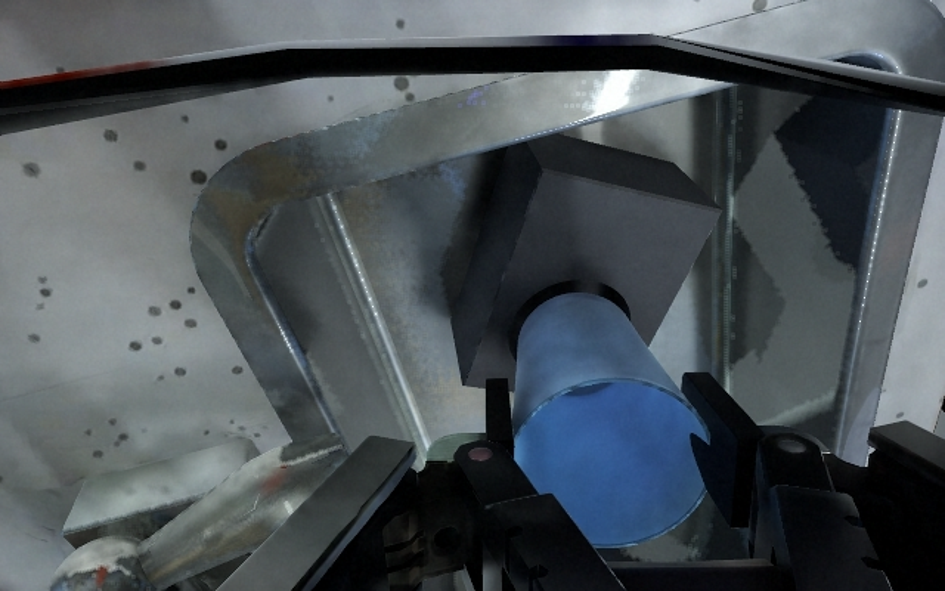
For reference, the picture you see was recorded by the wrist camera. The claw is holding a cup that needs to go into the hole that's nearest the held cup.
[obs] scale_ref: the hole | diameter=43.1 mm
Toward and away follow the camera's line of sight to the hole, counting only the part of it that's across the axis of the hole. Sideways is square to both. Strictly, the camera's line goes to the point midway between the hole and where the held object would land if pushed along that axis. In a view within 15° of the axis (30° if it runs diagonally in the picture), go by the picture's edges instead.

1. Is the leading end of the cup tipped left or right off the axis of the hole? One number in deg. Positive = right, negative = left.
4
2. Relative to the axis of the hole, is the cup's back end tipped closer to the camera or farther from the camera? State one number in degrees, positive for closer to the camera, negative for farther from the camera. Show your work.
Leading end at (575, 344)
50 mm back along its center line: (599, 429)
If it were straight, that would be at (626, 460)
The difference has a component of 32.6 px closer to the camera
At about 2.48 px/mm, that's 32.6 / 2.48 = 13.1 mm
Its back end leans asin(13.1 / 50) = 15° that way, so its leading end points farther from the camera
Answer: 15
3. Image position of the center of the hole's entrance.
(569, 332)
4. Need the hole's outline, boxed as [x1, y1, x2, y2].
[508, 279, 630, 379]
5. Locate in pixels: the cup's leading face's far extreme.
(595, 391)
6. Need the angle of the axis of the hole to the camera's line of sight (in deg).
41
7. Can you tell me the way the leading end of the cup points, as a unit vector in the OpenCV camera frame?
[0.03, -0.37, 0.93]
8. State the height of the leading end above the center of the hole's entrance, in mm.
7.0
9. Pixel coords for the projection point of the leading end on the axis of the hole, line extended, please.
(575, 344)
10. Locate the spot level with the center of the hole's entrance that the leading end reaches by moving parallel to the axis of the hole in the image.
(570, 332)
